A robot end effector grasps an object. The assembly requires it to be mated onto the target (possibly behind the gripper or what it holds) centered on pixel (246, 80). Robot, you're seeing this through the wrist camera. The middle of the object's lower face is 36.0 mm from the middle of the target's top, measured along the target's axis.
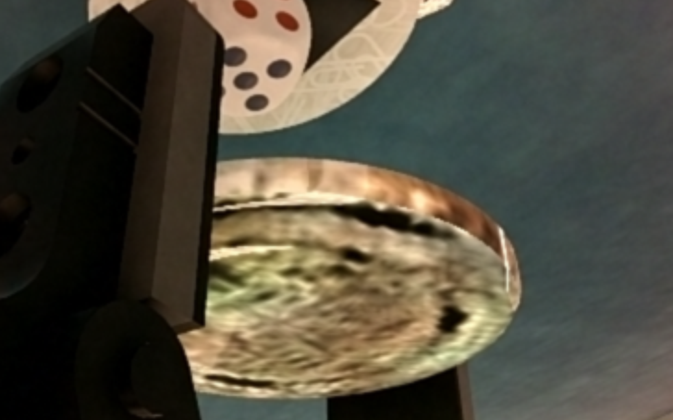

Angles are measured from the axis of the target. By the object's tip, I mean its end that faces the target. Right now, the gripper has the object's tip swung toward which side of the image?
Right
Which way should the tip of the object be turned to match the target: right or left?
Left
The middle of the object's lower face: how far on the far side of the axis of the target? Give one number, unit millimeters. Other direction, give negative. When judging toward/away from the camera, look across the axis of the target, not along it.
3.7
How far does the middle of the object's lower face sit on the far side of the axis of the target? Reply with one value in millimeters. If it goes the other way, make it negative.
3.7
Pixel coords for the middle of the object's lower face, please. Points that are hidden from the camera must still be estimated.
x=279, y=297
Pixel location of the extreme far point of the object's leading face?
x=294, y=378
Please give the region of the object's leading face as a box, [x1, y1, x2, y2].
[50, 157, 517, 378]
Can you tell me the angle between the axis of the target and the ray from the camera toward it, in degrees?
46°
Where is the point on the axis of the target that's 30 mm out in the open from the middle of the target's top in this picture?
x=276, y=244
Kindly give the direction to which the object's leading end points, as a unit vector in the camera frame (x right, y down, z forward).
[0.03, -0.87, 0.50]
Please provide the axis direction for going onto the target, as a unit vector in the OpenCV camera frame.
[-0.13, -0.85, 0.51]
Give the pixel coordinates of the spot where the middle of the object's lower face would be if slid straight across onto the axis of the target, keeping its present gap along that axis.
x=283, y=283
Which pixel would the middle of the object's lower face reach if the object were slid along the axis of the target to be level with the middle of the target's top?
x=244, y=98
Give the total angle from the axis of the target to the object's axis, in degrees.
9°
